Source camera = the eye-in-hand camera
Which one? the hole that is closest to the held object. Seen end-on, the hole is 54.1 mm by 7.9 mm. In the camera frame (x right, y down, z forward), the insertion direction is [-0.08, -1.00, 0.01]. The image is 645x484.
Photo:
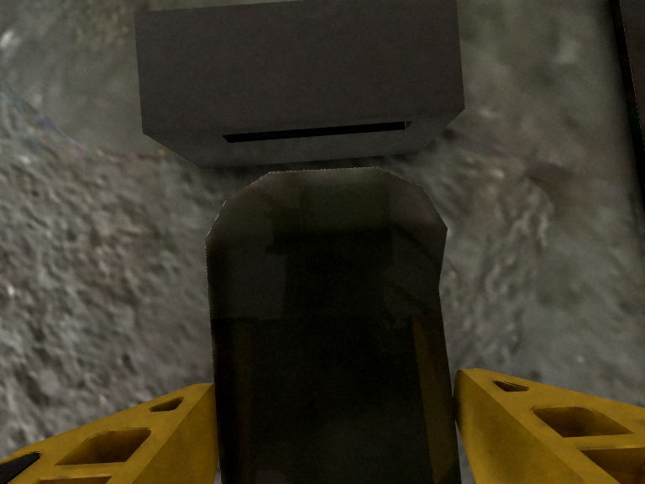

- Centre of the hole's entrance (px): x=317, y=132
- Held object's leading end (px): x=320, y=169
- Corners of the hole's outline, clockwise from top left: x=221, y=135, x=412, y=120, x=406, y=129, x=228, y=142
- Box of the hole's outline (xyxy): [221, 120, 412, 142]
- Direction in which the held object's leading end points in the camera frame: [-0.08, -1.00, -0.02]
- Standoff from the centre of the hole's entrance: 15 mm
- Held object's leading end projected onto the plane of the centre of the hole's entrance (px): x=315, y=107
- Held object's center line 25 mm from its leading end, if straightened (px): x=328, y=273

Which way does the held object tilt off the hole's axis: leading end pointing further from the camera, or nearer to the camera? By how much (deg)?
2° nearer

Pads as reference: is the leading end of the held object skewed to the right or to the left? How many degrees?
1° left

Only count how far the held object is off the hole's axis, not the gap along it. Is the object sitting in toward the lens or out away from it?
in

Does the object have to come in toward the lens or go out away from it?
out
